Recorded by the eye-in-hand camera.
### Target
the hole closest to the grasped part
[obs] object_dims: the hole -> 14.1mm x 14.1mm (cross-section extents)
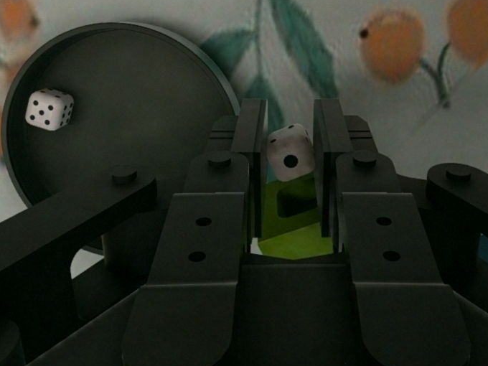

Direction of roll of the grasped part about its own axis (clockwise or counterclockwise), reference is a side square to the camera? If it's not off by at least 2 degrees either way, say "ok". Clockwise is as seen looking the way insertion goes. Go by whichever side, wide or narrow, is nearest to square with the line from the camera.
clockwise

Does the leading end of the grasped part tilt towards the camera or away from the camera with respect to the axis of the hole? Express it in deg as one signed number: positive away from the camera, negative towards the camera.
-9.9

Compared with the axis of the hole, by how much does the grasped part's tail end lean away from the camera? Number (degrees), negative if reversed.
9.9

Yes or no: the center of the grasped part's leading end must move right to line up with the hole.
no

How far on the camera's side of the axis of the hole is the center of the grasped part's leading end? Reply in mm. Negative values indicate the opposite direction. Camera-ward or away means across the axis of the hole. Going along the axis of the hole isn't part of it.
-3

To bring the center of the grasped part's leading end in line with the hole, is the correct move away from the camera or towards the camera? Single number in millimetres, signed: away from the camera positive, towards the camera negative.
-3
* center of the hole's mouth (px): x=299, y=196
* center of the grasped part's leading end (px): x=299, y=170
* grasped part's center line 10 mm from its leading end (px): x=285, y=140
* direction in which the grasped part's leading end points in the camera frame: [0.39, 0.87, 0.30]
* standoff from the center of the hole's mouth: 6 mm
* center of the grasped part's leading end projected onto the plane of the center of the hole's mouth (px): x=306, y=187
